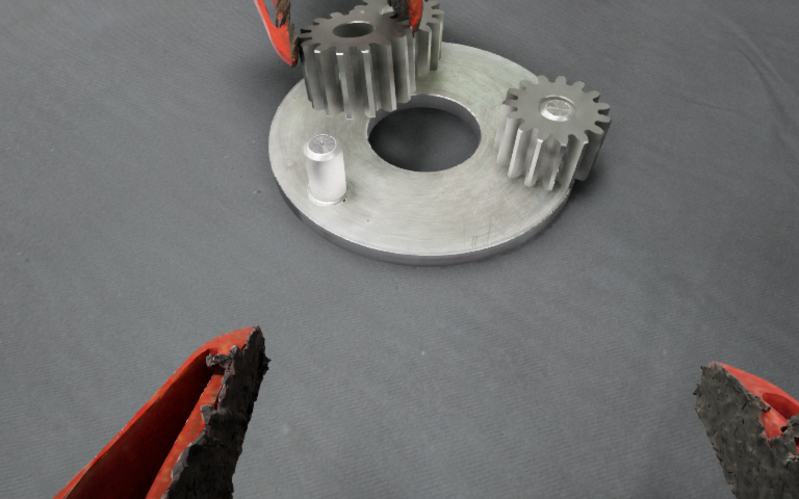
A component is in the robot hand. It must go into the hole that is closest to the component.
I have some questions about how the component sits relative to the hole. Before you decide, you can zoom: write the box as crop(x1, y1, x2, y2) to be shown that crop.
crop(190, 0, 560, 370)
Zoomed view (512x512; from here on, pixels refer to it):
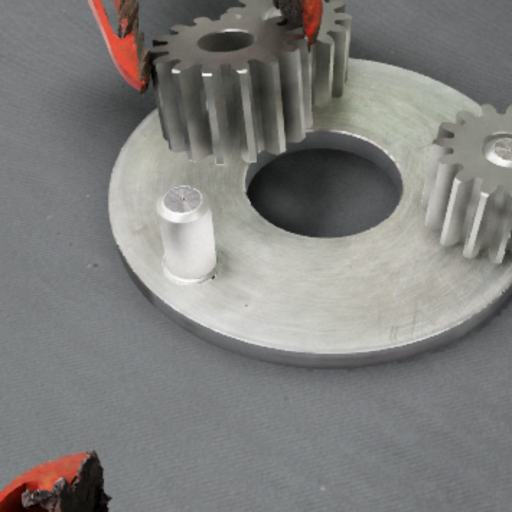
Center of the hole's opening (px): [323, 180]
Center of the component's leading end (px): [237, 128]
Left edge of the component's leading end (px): [164, 133]
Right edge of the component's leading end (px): [312, 123]
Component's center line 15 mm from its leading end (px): [231, 77]
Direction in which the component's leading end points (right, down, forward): [0.07, 0.74, 0.67]
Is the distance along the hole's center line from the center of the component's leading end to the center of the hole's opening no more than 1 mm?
No
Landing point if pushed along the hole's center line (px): [242, 199]
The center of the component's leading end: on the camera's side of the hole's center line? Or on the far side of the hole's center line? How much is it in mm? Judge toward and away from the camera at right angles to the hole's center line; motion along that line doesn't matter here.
9 mm to the camera's side
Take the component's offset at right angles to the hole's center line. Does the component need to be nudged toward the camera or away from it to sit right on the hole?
Away from it
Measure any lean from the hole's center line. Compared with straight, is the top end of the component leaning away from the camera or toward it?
Away
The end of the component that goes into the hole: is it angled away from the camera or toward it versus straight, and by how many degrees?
Toward the camera, 11°
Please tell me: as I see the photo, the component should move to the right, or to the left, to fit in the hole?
To the right
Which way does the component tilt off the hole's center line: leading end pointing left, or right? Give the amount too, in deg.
4° right
